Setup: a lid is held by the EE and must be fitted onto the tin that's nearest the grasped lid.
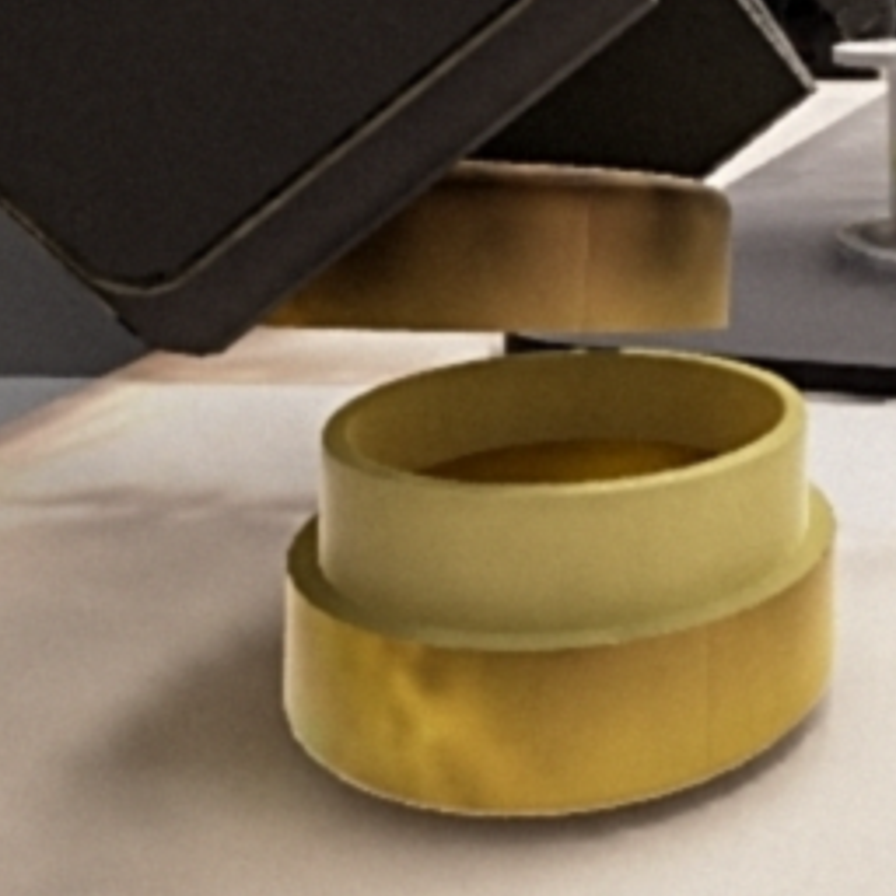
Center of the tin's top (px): (572,406)
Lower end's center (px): (467,319)
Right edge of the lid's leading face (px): (725,323)
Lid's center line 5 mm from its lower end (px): (475,231)
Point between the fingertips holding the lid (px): (565,194)
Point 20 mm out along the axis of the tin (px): (574,54)
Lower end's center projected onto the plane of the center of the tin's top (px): (466,402)

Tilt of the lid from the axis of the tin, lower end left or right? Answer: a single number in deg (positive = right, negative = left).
-4

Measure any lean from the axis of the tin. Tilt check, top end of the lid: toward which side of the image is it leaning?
Right

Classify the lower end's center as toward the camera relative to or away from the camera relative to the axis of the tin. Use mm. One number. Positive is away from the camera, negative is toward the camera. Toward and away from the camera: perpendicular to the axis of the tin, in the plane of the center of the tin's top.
+2.0

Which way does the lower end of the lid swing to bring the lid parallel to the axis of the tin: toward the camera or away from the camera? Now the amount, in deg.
10° away

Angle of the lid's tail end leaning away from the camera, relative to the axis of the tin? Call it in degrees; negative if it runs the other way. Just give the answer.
+10
